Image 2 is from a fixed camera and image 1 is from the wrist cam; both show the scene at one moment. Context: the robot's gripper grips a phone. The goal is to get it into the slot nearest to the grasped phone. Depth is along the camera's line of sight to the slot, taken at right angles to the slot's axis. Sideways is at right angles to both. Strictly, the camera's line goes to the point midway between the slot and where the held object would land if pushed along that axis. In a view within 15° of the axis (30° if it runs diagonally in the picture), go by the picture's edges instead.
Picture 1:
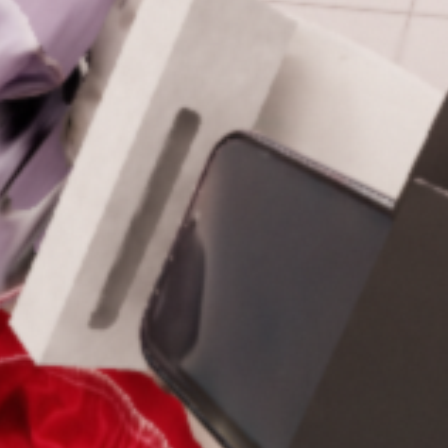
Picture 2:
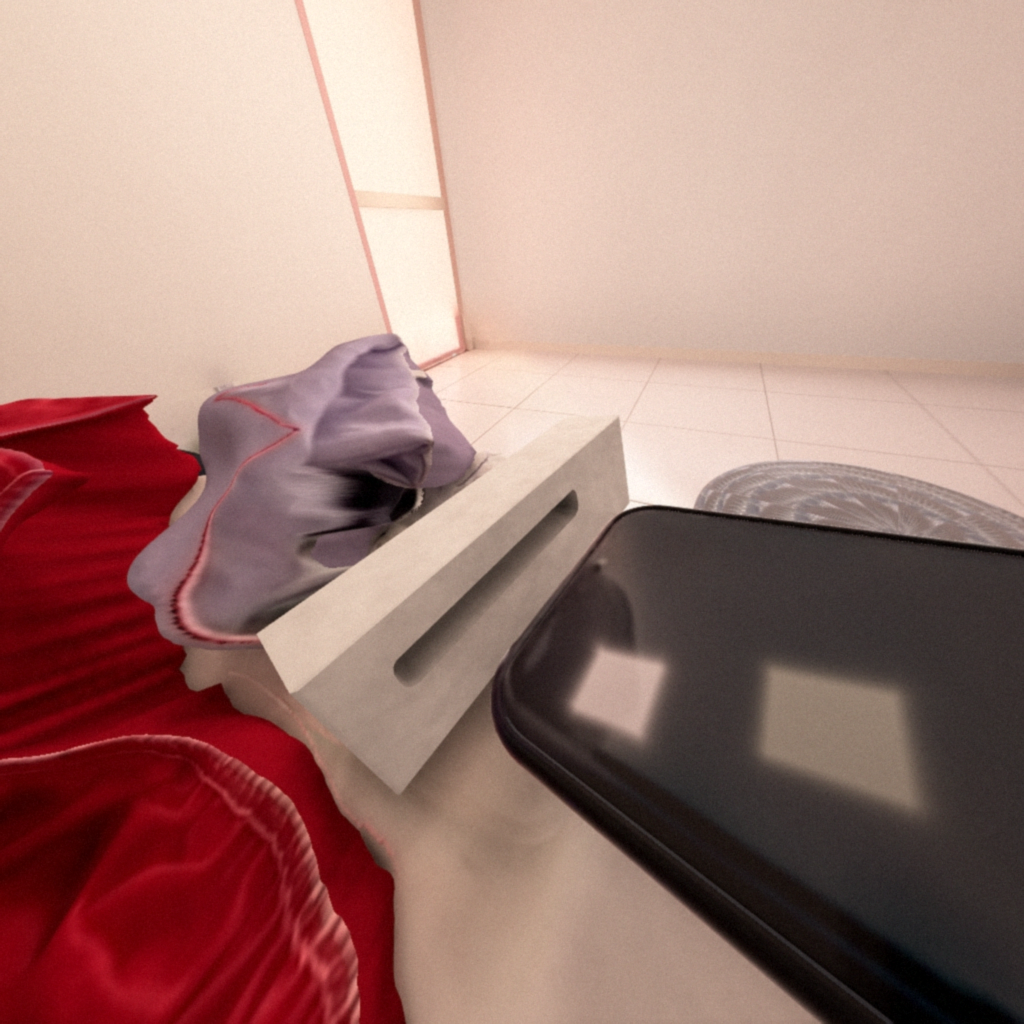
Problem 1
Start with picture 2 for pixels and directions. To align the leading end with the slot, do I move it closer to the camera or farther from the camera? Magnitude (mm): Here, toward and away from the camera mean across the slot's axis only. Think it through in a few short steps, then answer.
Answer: Picture 2: leading end at [564, 585], slot at [509, 568]
Picture 1: leading end at [182, 234], slot at [144, 221]
Let g be the gap along the axis, d the offset away from picture 2's camera, and s the offset downward in picture 2
s ≈ -0.5 mm
In picture 2 it looks 16.5 mm out along the axis: 0.77 g + 0.63 d = 16.5
In picture 1 it looks -4.5 mm across the axis (down is positive): -0.86 d + 0.51 s = -4.5
Solving: g = 17.4 mm, d = 4.9 mm
Answer: 4.9 mm closer
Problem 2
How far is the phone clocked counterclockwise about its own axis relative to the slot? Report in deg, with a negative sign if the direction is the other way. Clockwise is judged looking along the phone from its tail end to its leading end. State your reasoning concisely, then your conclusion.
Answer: Across its leading end, its midline runs from [493, 679] to [612, 522]
Matched to the slot, that would run from [492, 678] to [612, 523]
So it's rolled about 1° counterclockwise
Answer: 1
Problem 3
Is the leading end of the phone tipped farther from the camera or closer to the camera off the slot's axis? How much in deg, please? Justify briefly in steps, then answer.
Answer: If it were straight, the phone would be seen about 60° from end-on
It's seen about 61° from end-on
Its tail end leans 61 - 60 = 1° farther from the camera, so its leading end points closer to the camera
Answer: 1° closer
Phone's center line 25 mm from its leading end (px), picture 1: [225, 267]
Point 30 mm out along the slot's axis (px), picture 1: [189, 258]
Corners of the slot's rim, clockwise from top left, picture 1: [180, 105], [204, 114], [111, 331], [85, 328]
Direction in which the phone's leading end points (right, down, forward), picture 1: [-0.61, -0.33, 0.71]
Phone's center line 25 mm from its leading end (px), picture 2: [654, 615]
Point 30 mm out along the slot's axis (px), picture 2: [597, 598]
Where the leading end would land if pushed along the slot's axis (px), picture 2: [519, 570]
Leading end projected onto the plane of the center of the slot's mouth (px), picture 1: [157, 214]
